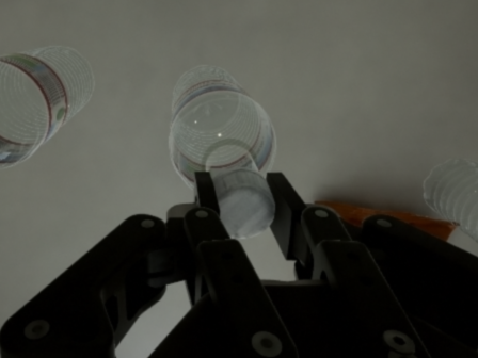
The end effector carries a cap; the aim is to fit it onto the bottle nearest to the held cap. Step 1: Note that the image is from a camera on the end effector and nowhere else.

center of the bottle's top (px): (229, 166)
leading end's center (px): (237, 194)
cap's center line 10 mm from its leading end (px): (241, 207)
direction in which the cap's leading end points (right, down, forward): [-0.02, -0.45, 0.90]
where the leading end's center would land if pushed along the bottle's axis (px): (230, 172)
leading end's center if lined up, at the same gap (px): (236, 187)
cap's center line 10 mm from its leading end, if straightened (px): (241, 204)

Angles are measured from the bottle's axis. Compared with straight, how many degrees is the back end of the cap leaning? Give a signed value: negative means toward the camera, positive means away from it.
+8°

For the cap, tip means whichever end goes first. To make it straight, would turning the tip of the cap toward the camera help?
No

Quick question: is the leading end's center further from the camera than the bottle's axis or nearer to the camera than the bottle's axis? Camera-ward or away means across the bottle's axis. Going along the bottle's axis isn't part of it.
further

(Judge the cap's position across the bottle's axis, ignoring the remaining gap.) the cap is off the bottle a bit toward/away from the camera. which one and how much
away, 3.2 mm
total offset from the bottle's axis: 3.3 mm
